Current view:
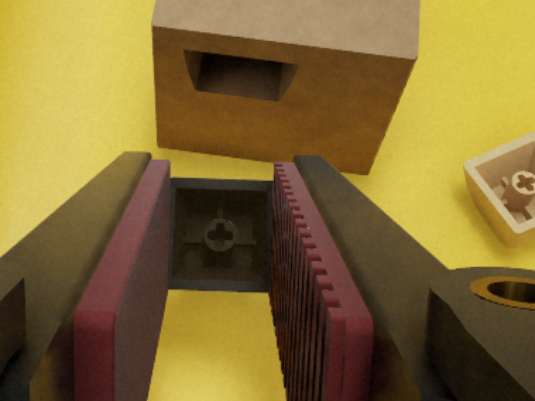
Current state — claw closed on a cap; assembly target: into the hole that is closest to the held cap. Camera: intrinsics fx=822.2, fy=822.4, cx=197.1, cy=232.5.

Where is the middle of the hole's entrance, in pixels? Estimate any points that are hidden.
(239, 77)
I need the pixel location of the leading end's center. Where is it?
(221, 186)
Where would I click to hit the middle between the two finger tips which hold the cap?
(219, 230)
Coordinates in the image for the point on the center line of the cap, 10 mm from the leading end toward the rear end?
(219, 245)
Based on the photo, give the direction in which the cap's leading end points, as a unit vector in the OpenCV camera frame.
[0.03, -0.97, 0.24]
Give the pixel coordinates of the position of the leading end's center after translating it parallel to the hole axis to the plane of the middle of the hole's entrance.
(237, 77)
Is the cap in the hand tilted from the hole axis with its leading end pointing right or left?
left
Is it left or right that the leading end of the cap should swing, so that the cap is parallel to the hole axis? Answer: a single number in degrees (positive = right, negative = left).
7
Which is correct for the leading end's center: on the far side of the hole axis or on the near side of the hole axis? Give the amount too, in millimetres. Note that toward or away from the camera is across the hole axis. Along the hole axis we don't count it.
0 mm
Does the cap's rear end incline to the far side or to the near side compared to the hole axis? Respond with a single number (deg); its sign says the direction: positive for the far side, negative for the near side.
12
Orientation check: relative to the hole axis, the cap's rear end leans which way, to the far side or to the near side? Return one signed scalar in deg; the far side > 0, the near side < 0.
12
